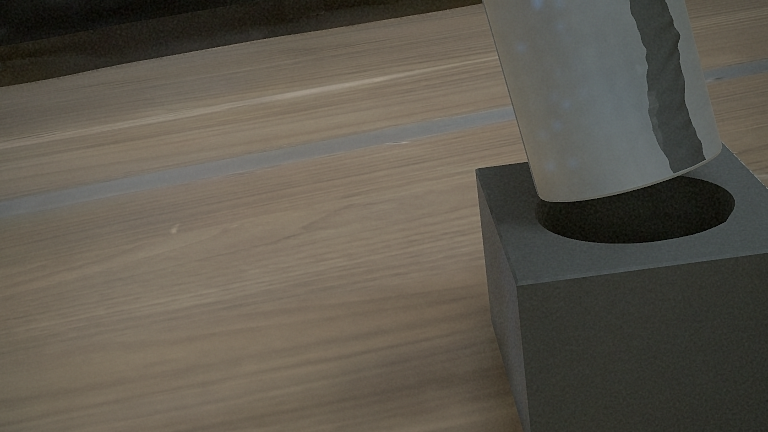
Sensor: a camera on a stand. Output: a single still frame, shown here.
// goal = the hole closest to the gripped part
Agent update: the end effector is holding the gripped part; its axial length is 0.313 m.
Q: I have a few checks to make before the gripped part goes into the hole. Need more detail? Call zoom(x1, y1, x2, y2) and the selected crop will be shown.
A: zoom(418, 0, 768, 350)
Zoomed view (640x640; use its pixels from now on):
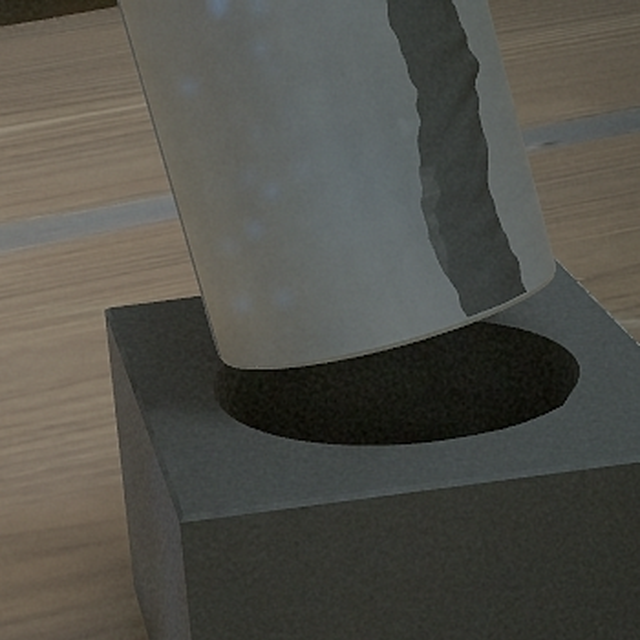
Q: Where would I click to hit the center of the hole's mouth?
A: (393, 377)
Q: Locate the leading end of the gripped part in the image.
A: (384, 318)
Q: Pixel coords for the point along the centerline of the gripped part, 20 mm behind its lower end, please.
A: (345, 173)
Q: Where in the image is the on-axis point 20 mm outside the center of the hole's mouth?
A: (384, 233)
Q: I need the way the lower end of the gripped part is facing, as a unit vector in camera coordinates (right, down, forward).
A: [0.29, 0.94, 0.17]
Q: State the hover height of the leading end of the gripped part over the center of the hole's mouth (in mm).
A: 7.3
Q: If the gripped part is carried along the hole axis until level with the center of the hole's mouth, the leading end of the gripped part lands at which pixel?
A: (387, 370)
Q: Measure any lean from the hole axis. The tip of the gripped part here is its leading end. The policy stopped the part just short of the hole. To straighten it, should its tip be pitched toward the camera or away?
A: Its tip should be pitched away from the camera.
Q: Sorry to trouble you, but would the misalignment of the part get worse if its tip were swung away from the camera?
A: No
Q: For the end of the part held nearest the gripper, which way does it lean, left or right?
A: left
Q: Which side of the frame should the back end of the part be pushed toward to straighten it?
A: Right
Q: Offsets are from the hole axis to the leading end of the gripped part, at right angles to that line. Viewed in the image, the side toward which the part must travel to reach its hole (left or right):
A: Right
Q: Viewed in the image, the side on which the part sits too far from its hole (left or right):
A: Left
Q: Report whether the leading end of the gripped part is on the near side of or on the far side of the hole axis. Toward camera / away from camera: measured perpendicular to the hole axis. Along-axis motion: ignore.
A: Far side
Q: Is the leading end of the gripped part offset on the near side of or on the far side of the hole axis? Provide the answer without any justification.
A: Far side
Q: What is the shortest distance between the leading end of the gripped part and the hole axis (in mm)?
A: 3.1
